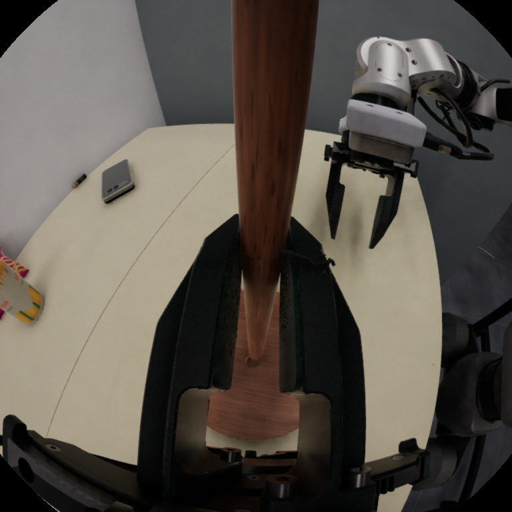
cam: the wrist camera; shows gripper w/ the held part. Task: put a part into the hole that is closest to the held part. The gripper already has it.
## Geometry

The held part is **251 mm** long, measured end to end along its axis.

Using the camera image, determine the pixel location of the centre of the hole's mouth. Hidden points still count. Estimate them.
(252, 360)
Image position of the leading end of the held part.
(255, 353)
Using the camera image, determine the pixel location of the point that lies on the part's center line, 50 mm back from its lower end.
(256, 339)
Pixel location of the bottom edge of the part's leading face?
(255, 360)
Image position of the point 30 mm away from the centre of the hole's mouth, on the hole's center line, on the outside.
(248, 354)
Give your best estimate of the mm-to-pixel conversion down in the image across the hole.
1.1
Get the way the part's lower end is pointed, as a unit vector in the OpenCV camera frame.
[-0.01, 0.58, 0.81]
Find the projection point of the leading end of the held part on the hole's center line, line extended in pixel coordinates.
(252, 360)
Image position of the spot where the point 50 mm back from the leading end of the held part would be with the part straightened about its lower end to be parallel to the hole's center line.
(249, 339)
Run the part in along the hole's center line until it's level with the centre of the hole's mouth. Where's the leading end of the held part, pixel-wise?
(256, 354)
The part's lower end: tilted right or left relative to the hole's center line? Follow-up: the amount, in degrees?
left, 5°
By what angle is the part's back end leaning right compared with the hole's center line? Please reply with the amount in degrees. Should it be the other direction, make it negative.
5
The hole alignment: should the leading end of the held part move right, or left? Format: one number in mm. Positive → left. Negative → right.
3.3
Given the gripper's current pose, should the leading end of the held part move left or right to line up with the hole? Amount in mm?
left, 3.3 mm
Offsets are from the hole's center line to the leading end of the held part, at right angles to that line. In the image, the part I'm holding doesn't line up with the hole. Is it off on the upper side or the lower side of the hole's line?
upper
